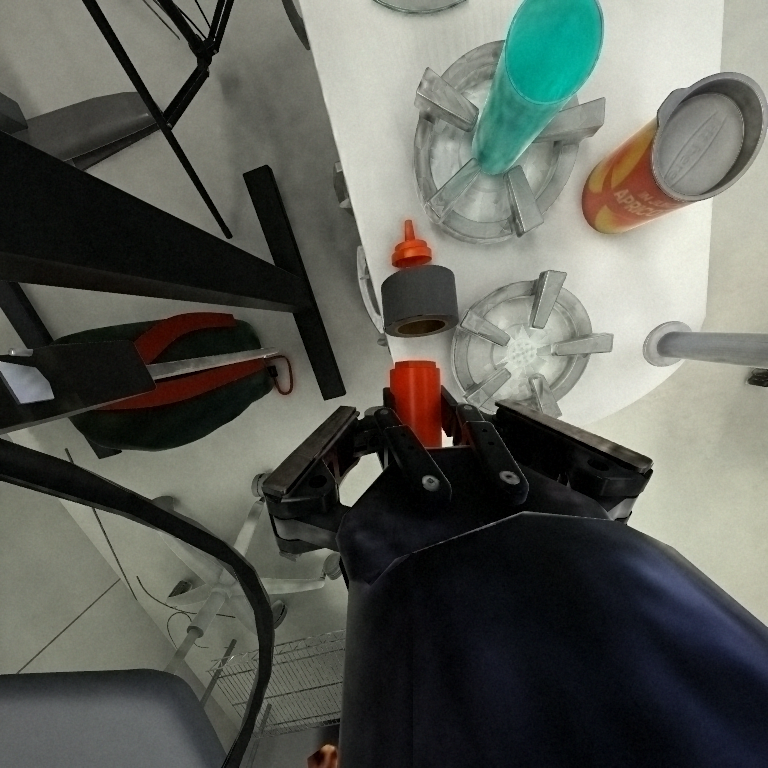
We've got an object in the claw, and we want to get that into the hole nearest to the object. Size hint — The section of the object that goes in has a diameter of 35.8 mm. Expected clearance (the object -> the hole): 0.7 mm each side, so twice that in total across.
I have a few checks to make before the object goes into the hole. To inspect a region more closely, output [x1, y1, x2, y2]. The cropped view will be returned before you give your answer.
[290, 250, 510, 470]
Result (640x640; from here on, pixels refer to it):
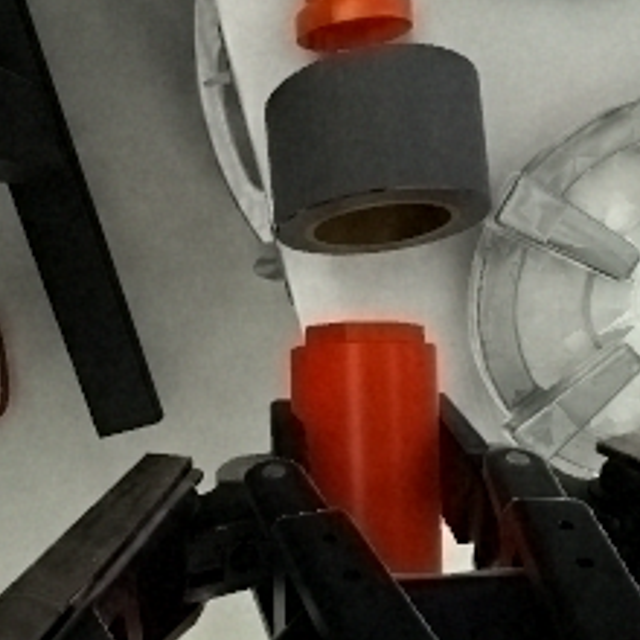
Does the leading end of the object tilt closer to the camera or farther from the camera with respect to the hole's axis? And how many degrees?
1° closer
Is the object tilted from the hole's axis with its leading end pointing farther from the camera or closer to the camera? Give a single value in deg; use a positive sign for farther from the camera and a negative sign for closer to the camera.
-1
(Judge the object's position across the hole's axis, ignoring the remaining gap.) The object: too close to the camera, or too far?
Too close
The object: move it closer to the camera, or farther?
Farther
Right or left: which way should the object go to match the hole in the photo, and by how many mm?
Right, 7.2 mm
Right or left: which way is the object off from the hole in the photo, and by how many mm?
Left, 7.2 mm
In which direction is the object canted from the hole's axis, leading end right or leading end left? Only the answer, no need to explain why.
right
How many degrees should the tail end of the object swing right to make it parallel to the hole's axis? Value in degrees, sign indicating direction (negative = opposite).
5
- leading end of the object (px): [362, 328]
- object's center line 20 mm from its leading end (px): [362, 410]
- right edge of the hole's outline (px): [451, 217]
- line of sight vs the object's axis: 84°
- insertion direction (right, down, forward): [-0.09, -0.99, 0.05]
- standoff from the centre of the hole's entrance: 29.5 mm
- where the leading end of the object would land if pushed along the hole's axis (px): [351, 210]
